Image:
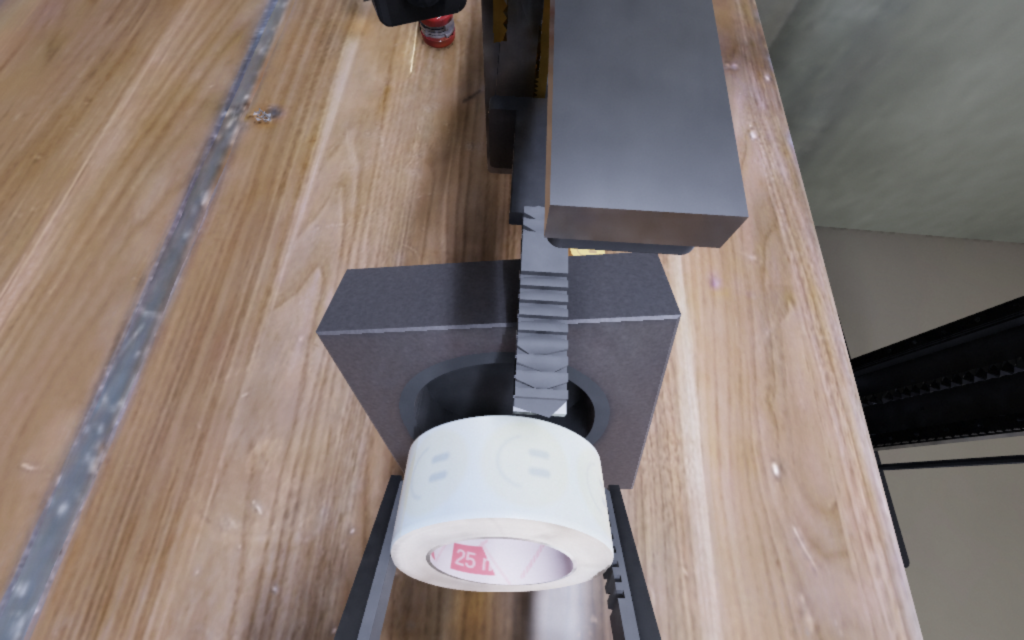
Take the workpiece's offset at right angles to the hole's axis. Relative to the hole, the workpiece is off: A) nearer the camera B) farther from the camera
B

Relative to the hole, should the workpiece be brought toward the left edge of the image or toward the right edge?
It should be brought toward the left edge.

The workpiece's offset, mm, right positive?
1 mm

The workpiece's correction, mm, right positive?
-1 mm
